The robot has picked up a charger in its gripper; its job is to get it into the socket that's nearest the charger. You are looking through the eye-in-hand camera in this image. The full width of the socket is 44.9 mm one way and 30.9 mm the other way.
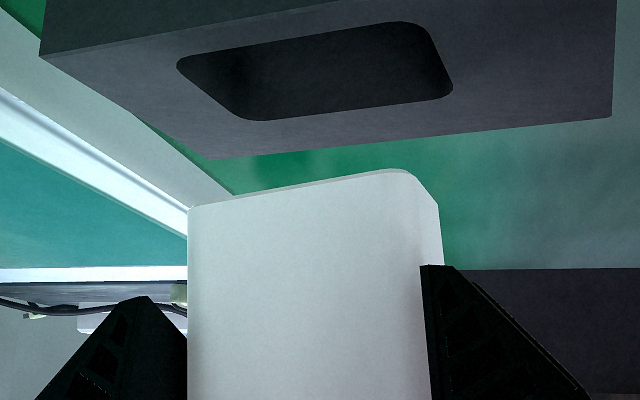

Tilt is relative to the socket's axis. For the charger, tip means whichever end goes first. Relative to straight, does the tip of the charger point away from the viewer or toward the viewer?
away
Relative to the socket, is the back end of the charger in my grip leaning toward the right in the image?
Yes
